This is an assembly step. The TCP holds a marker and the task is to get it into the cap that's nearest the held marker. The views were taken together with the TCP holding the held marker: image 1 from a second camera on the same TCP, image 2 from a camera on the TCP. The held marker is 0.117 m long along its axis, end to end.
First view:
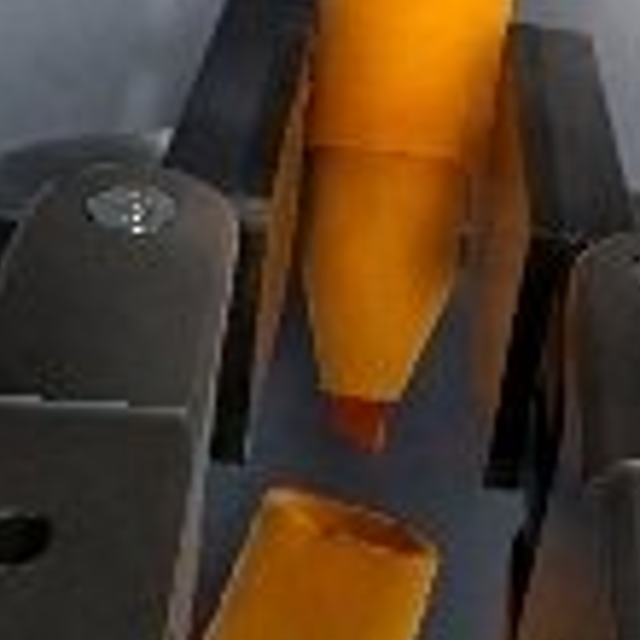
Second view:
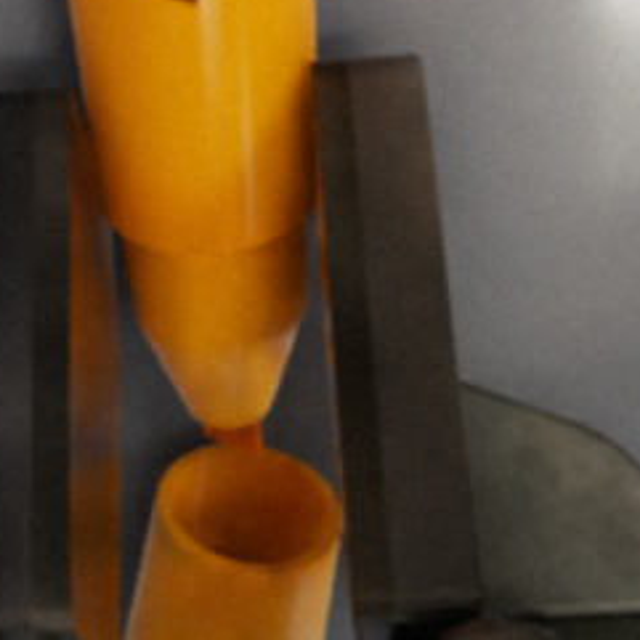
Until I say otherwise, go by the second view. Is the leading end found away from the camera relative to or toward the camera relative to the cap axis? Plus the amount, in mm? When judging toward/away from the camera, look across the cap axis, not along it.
Away, 0.3 mm

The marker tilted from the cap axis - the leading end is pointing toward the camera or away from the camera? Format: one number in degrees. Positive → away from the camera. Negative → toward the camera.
3

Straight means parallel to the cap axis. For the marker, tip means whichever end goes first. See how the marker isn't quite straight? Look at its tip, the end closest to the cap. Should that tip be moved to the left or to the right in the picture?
Left

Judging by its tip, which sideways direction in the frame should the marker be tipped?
Left

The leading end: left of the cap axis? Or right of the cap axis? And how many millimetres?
Left, 1.6 mm

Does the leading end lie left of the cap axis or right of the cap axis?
Left
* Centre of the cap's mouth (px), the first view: x=353, y=522
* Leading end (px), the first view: x=359, y=451
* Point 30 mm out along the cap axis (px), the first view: x=467, y=197
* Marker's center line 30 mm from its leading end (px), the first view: x=407, y=114
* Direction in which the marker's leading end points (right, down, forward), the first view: [-0.13, 0.99, -0.10]
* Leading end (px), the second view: x=240, y=447
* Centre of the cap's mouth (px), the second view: x=249, y=505
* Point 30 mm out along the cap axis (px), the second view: x=304, y=214
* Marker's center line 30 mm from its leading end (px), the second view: x=213, y=146
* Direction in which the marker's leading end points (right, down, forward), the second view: [0.11, 0.84, 0.54]
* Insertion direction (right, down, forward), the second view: [-0.10, 0.84, 0.53]
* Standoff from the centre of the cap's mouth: 5.8 mm
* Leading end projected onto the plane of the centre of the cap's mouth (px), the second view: x=231, y=499
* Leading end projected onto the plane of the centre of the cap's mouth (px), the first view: x=336, y=516

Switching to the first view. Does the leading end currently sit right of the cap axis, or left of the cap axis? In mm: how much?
Left, 1.6 mm

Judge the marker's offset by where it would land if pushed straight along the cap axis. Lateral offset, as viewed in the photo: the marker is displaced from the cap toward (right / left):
Left
